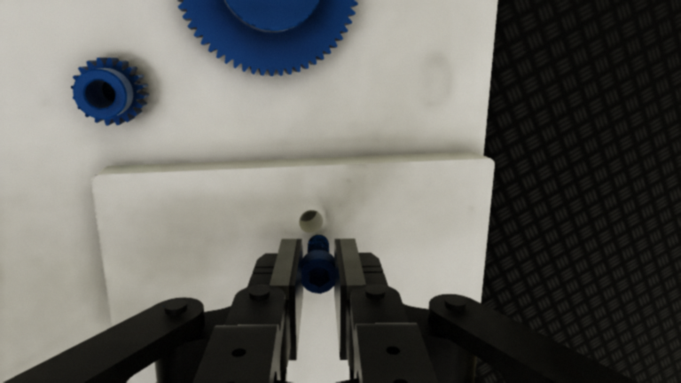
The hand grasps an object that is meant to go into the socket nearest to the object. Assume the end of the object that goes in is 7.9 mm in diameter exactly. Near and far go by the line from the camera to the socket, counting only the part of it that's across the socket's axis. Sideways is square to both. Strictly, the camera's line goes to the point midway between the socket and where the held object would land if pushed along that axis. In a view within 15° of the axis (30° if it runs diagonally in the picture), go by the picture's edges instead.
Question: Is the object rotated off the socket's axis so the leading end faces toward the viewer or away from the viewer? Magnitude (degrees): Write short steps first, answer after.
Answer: Leading end at (318, 243)
20 mm back along its center line: (318, 266)
If it were straight, that would be at (328, 265)
The difference has a component of 3.5 px toward the viewer
At about 2.65 px/mm, that's 3.5 / 2.65 = 1.3 mm
Its back end leans asin(1.3 / 20) = 4° that way, so its leading end points away from the viewer
Answer: away, 4°
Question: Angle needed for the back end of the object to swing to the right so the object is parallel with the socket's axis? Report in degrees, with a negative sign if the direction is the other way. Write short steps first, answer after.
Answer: Leading end at (318, 243)
20 mm back along its center line: (318, 266)
If it were straight, that would be at (328, 265)
The difference has a component of 9.2 px to the left
At about 2.97 px/mm, that's 9.2 / 2.97 = 3.1 mm
Its back end leans asin(3.1 / 20) = 9° that way, so its leading end points to the right
Answer: 9
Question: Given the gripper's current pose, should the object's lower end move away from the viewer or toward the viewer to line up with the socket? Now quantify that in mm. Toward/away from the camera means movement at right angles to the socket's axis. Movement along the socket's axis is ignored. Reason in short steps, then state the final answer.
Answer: Leading end at (318, 243), socket at (311, 221)
Gap along the axis ≈ 3.7 mm
Pushed straight in, it lands at (316, 240)
Its miss has a component of 19.1 px away from the viewer
Scale that way ≈ 2.4 px/mm
Offset = 19.1 / 2.4 = 8.0 mm
Answer: toward, 8.0 mm
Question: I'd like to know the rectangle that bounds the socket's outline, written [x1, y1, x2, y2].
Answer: [299, 210, 322, 232]
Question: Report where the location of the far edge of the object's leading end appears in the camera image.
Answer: (322, 252)
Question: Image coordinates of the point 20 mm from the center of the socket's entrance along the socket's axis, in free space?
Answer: (320, 241)
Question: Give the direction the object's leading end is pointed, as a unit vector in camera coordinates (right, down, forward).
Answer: [-0.05, -0.27, 0.96]
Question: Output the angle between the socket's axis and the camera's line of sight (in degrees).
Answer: 21°
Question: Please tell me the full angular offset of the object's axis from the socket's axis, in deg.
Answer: 10°
